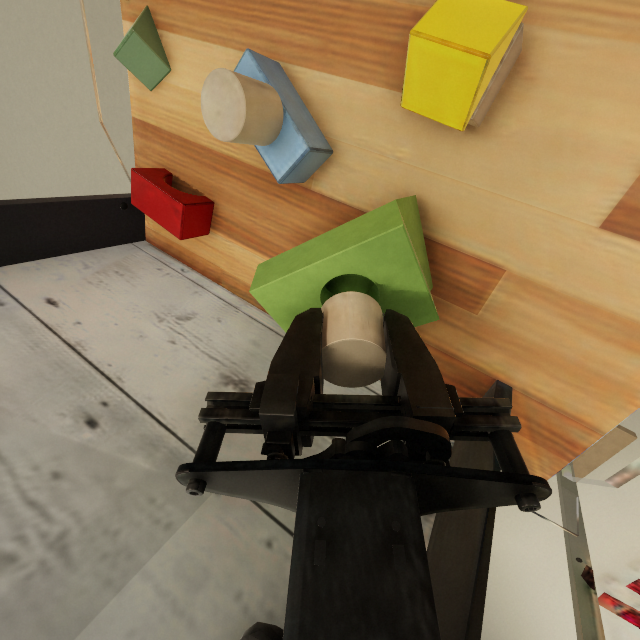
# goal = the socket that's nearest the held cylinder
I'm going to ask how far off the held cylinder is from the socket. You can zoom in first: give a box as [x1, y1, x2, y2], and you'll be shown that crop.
[300, 260, 450, 410]
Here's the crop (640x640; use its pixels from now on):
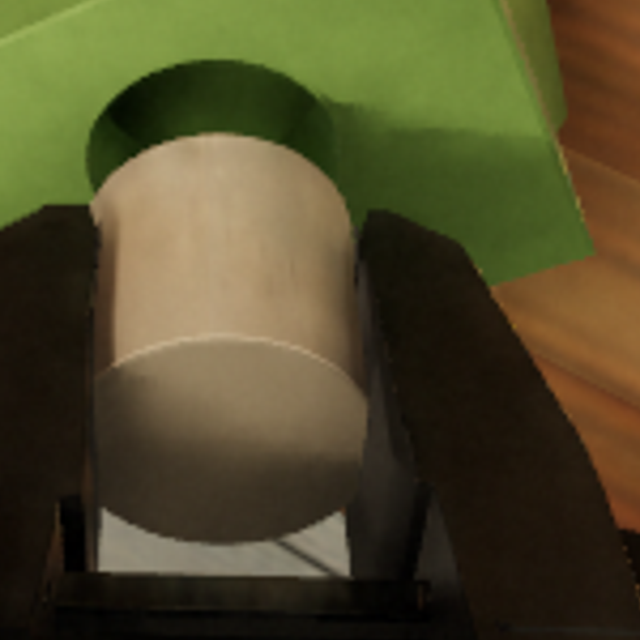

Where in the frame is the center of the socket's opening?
(211, 162)

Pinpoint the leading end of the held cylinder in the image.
(216, 239)

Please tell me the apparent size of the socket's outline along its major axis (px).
254 px

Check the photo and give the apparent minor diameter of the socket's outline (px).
192 px

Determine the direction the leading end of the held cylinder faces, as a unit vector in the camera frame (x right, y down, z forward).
[0.06, -0.66, 0.75]

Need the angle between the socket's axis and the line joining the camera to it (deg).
41°

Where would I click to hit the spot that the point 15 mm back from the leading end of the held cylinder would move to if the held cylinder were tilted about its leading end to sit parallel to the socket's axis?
(220, 345)

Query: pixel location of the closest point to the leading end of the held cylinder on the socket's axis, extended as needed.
(215, 254)

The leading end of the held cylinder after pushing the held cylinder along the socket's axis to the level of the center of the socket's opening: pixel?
(212, 147)

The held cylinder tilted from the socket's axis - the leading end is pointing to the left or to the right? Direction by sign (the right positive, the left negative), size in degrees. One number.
0

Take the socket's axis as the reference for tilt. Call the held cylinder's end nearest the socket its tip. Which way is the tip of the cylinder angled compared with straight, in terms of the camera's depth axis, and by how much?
Away from the camera, 4°

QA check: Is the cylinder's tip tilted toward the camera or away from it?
The tip is tilted 4° away from the camera.
